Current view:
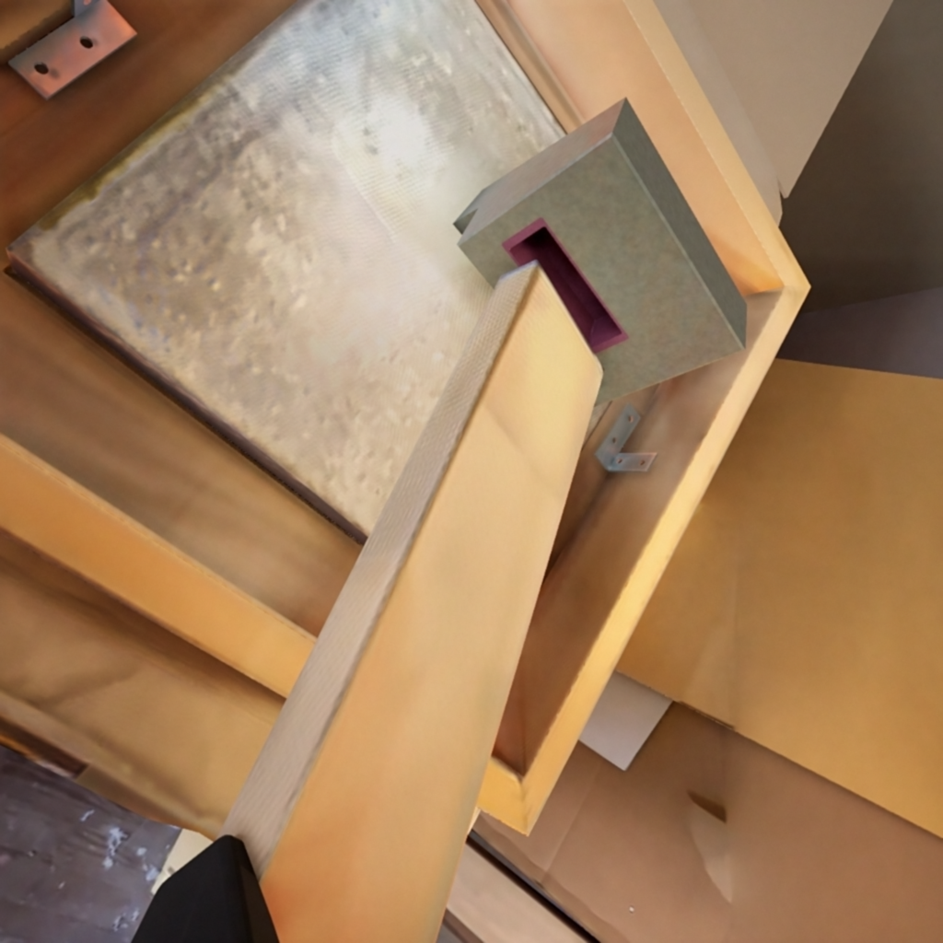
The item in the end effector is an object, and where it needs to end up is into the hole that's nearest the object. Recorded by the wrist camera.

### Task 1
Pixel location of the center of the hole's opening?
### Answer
(567,292)

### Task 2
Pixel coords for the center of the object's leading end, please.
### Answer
(554,324)

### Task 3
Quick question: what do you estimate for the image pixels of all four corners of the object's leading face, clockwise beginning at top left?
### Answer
(499,275), (538,257), (605,369), (568,380)

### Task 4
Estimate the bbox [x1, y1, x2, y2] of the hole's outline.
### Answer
[508, 225, 622, 350]

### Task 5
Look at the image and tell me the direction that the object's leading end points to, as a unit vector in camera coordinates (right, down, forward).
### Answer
[0.31, -0.74, 0.59]

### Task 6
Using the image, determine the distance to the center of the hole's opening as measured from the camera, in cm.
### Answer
22.0 cm

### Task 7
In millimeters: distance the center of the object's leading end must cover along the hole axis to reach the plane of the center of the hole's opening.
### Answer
15.4 mm

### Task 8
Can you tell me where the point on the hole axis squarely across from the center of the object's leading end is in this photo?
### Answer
(557,318)

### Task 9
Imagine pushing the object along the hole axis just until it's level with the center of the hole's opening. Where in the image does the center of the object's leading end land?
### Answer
(564,298)

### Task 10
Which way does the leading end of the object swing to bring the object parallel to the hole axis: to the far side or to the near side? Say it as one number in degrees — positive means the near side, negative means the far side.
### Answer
0

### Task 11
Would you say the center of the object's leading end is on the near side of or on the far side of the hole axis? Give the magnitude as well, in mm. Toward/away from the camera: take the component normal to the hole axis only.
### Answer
Far side, 2.5 mm

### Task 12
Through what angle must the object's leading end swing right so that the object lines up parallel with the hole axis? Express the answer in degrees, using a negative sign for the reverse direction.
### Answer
-1

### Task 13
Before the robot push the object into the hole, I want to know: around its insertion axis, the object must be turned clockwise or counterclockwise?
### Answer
Counterclockwise

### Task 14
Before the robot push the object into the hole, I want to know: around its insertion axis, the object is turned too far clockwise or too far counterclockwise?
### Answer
Too far clockwise
